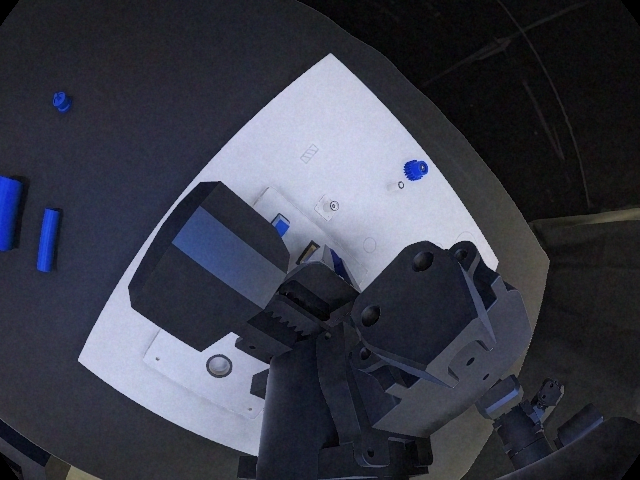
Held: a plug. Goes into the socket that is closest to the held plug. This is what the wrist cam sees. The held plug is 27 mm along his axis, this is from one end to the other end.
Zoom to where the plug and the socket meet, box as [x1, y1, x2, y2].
[240, 220, 340, 320]
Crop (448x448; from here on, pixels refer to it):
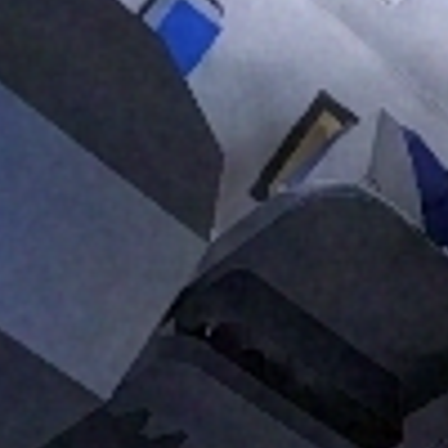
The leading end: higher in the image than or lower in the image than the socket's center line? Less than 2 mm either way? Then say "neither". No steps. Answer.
neither
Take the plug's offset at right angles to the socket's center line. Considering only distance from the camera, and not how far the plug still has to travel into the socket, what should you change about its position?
Move it farther from the camera
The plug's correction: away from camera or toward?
Away from the camera.
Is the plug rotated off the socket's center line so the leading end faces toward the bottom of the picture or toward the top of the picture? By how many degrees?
Unclear from this view: probably between 27.0° up and 4.0° down. I'd look again from closer, or from another side.
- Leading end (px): (328, 166)
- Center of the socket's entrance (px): (314, 165)
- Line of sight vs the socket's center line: 22.2°
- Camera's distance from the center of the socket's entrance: 21.8 cm
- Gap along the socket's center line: 10 mm
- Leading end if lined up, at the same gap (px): (336, 169)
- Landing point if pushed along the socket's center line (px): (306, 163)
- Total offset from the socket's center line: 2 mm
